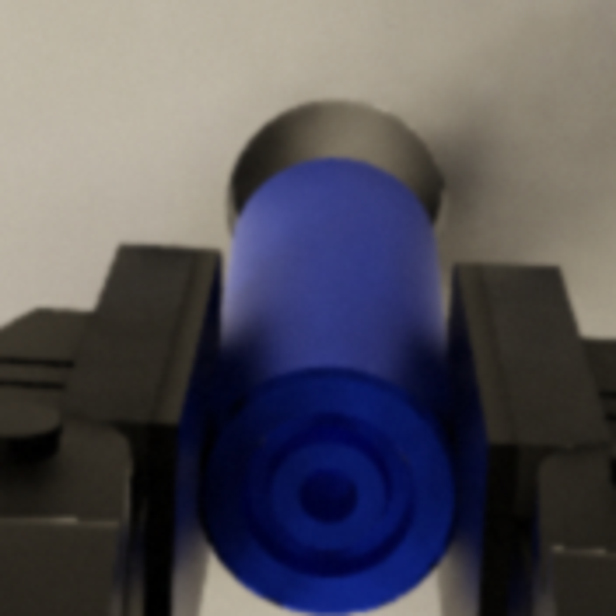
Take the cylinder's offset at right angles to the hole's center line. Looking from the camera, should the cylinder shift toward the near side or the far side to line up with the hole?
Near side

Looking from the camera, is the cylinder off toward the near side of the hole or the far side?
Far side
